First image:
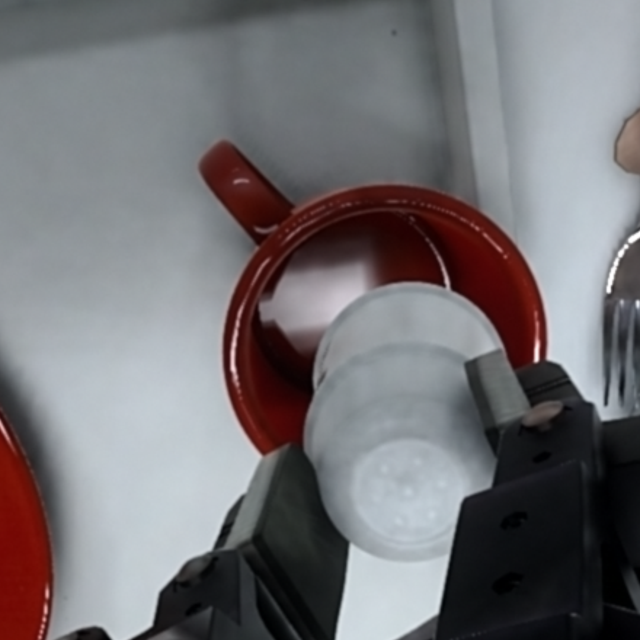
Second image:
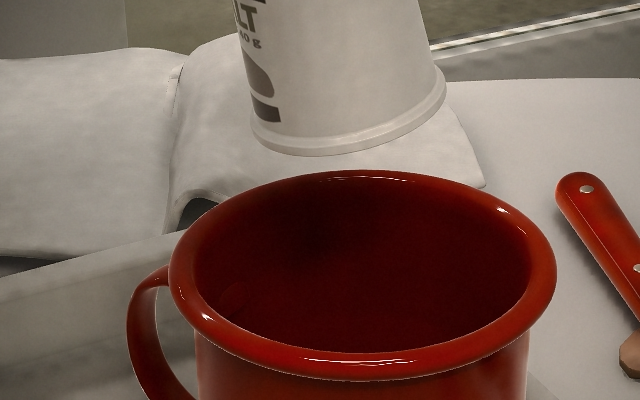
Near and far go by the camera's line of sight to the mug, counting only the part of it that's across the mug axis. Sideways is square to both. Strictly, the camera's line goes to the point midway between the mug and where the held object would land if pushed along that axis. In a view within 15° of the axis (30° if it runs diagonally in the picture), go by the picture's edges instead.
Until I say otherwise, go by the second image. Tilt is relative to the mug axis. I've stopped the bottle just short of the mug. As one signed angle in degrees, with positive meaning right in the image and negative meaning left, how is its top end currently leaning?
-10.3°
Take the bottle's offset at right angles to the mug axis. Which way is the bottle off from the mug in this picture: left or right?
left
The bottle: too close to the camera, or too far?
Too far
